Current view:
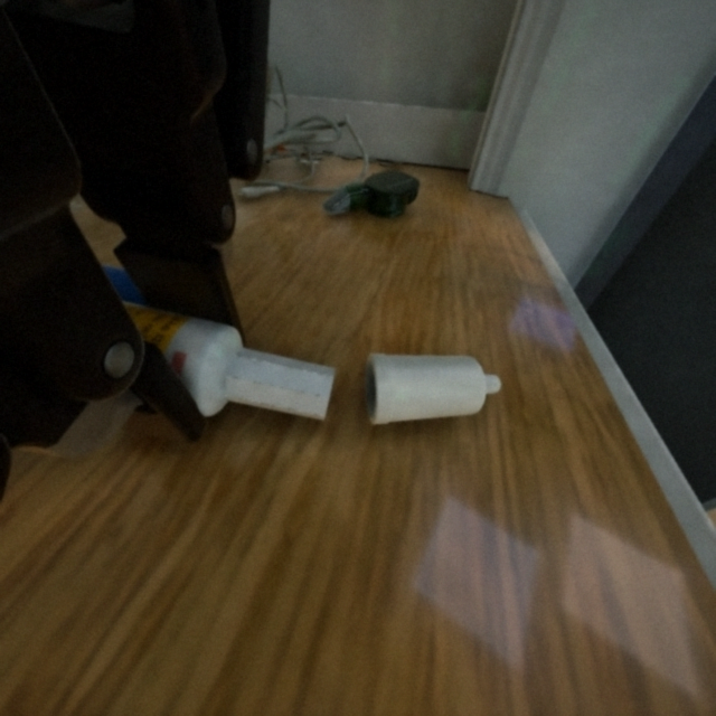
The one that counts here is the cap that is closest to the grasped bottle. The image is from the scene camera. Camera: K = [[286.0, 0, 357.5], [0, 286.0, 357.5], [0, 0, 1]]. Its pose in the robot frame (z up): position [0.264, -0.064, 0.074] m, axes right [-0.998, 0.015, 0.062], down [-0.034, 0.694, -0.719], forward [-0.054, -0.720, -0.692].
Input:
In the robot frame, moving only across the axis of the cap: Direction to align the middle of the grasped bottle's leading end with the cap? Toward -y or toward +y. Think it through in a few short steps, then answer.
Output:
Move toward the bottom of the picture ≈ -1.1 mm, along [-0.07, 0.77, -0.63]
Move away from the viewer ≈ -2.7 mm, along [0.06, -0.63, -0.78]
y: -1.1 × 0.77 + -2.7 × -0.63 = 0.9 mm
Answer: +y
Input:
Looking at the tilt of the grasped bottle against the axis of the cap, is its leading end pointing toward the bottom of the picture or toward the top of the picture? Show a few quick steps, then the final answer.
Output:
Leading end at (329, 394)
30 mm back along its center line: (223, 371)
If it were straight, that would be at (218, 398)
The difference has a component of 27.3 px toward the top of the picture
At about 3.67 px/mm, that's 27.3 / 3.67 = 7.4 mm
Its rear end leans asin(7.4 / 30) = 14° that way, so its leading end points toward the bottom of the picture
Answer: Down
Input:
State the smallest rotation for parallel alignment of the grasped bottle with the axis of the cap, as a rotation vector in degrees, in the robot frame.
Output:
[-1, 9, 11]
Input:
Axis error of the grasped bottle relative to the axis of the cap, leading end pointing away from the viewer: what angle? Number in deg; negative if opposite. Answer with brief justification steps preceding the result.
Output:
If it were straight, the grasped bottle would be seen about 89° from end-on
It's seen about 89° from end-on
Its rear end leans 89 - 89 = 0°
Answer: 0
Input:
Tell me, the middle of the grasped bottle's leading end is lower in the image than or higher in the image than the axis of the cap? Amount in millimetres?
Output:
Lower, 1.1 mm
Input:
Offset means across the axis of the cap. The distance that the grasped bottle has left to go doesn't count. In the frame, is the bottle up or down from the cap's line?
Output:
It's down from the line in the frame.
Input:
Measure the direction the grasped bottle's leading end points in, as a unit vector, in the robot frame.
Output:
[-0.98, 0.11, -0.16]
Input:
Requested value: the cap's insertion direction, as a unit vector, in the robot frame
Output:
[-1.00, -0.09, 0.00]
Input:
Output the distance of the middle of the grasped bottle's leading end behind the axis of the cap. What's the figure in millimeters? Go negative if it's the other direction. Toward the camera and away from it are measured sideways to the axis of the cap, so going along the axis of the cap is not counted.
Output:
2.7
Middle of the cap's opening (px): (370, 388)
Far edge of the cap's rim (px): (366, 389)
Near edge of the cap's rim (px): (375, 388)
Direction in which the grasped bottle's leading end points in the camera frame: [0.97, 0.22, 0.08]
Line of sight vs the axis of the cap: 81 degrees
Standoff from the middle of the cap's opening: 11.3 mm
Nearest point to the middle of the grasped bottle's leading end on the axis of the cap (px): (329, 390)
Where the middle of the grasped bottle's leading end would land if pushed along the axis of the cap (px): (369, 392)
